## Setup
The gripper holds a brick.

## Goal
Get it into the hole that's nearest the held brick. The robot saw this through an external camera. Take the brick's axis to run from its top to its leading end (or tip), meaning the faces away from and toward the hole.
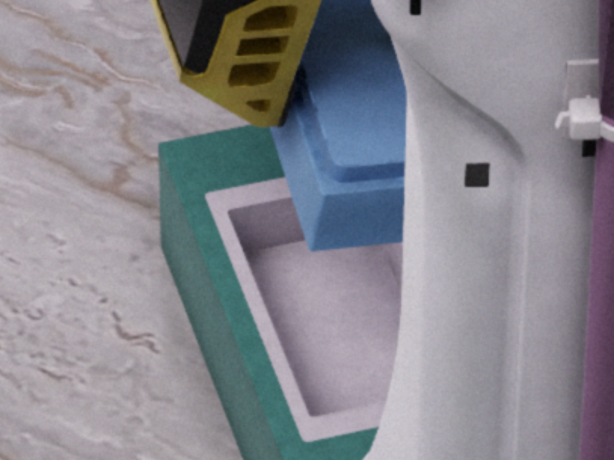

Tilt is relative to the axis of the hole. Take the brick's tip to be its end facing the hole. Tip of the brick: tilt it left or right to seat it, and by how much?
Right by 8°

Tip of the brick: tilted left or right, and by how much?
Left by 8°

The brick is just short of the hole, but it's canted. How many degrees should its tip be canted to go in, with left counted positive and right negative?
-8°

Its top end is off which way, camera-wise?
Toward the camera.

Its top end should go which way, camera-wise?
Away from the camera.

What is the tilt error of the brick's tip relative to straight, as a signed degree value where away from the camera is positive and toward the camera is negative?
+5°

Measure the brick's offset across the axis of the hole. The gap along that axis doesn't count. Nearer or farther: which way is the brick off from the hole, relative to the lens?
Farther

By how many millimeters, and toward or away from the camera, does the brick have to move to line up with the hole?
12 mm toward the camera.

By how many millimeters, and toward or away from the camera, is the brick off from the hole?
12 mm away from the camera.

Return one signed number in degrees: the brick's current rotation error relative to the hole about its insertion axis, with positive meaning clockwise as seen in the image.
2
